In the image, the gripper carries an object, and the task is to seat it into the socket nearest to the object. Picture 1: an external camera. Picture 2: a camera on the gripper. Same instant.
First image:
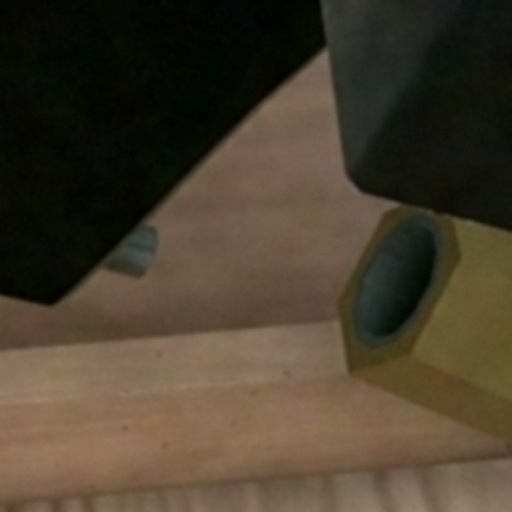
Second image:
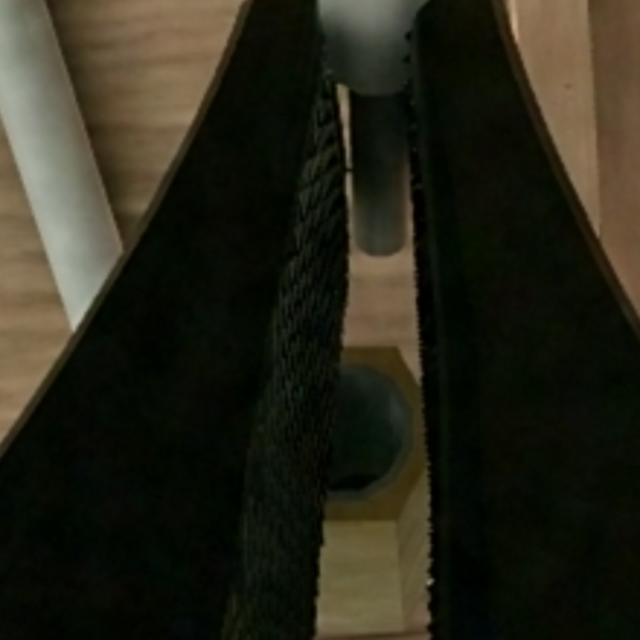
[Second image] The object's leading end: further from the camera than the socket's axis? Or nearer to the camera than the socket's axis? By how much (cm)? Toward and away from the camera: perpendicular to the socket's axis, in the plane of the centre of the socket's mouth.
0.94 cm further
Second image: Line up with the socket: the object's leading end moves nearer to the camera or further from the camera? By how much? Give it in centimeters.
0.94 cm nearer
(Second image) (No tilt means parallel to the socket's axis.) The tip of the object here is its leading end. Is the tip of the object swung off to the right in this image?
No.
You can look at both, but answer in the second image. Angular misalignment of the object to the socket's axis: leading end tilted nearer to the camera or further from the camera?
Nearer
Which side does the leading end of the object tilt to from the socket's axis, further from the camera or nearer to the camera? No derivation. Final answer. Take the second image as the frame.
Nearer
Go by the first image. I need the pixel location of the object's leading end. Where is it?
(149, 253)
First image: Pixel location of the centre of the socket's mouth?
(396, 281)
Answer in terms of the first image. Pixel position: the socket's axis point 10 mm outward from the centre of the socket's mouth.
(297, 236)
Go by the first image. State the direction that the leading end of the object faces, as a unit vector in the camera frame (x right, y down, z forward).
[0.94, 0.23, 0.24]
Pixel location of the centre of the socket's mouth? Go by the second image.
(347, 430)
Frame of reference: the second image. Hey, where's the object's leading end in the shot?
(381, 235)
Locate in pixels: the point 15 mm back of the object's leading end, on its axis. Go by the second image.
(379, 117)
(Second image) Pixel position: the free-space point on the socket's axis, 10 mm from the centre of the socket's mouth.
(341, 389)
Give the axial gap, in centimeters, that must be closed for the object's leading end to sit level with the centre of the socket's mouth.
1.77 cm
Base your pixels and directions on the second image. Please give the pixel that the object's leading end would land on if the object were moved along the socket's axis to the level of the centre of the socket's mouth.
(386, 320)
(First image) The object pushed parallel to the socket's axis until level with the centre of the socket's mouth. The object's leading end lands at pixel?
(321, 327)
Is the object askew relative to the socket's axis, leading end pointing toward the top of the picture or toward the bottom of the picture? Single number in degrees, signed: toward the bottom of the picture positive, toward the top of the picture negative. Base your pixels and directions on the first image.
-7
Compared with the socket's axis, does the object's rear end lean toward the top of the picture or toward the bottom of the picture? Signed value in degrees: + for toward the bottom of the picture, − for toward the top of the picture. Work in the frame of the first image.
7
